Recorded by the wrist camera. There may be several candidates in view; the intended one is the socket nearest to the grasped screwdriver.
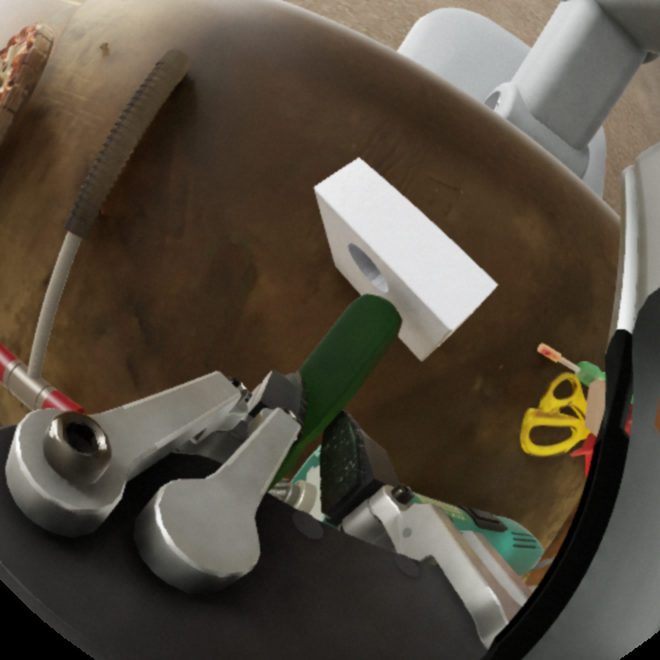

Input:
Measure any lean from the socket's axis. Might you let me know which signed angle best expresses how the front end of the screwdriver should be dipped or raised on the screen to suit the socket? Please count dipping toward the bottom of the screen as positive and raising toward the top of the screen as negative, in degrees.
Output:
+11°

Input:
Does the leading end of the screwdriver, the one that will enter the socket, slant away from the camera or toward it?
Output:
away

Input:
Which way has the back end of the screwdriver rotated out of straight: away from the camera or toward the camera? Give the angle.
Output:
Toward the camera, 11°

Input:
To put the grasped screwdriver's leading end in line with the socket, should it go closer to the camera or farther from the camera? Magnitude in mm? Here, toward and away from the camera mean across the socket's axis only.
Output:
Unclear from this view: probably between 1.0 mm farther and 12.0 mm farther. I'd look again from closer, or from another side.

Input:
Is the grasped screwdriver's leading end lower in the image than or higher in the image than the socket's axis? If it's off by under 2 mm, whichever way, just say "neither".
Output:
Lower

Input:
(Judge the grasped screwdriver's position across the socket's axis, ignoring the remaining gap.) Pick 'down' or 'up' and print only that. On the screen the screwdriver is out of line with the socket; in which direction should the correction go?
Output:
up

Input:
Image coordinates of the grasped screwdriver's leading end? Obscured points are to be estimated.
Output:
(386, 305)

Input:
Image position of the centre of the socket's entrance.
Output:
(367, 268)

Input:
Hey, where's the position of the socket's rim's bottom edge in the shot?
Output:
(387, 292)

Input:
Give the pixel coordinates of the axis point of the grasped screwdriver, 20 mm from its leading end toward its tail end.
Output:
(358, 340)

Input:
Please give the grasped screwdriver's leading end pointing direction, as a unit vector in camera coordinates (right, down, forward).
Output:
[0.60, -0.67, 0.44]

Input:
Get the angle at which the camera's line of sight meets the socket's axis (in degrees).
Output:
76

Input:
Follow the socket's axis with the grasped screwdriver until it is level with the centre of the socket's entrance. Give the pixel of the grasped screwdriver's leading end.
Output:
(395, 297)

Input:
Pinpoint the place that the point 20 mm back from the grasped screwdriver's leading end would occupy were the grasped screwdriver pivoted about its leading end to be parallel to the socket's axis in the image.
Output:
(350, 334)

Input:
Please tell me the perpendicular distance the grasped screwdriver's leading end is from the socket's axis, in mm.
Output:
19.0
